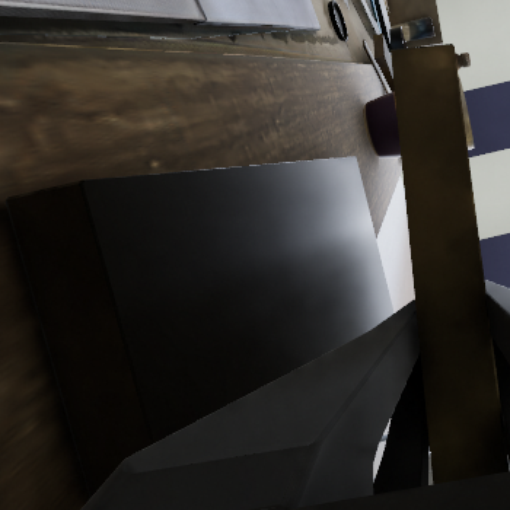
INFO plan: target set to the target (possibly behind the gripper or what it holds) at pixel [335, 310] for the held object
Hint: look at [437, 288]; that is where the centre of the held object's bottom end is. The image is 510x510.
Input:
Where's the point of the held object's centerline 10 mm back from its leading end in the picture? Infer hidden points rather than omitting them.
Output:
[457, 285]
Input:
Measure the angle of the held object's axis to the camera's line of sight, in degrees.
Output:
87.1 degrees
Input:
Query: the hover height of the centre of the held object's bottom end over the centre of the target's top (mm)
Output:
46.8 mm
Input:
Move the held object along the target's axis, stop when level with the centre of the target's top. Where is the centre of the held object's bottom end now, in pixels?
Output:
[344, 310]
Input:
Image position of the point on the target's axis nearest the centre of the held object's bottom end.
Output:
[434, 287]
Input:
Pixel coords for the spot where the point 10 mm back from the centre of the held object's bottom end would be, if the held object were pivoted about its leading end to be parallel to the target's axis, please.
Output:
[457, 283]
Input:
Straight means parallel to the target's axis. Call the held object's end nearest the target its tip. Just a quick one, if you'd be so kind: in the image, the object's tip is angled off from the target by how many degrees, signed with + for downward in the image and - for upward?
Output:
-5.2°
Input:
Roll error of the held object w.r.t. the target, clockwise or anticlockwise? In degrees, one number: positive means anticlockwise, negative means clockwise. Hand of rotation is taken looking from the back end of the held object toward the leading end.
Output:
-11.3
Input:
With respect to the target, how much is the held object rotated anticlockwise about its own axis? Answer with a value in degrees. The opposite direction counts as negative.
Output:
-11.3
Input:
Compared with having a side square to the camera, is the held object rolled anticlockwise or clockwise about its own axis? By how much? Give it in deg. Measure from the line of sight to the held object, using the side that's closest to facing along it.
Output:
Anticlockwise, 9.3 degrees
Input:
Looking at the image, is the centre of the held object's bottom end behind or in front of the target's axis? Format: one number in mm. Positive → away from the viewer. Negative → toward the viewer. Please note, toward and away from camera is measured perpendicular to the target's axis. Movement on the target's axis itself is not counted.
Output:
10.1
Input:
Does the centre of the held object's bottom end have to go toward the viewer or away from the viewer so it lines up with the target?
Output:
Toward
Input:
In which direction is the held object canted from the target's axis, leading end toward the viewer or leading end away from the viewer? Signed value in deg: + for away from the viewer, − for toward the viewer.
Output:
-4.9
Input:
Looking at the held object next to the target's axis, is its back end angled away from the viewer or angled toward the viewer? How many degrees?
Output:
Away, 4.9 degrees
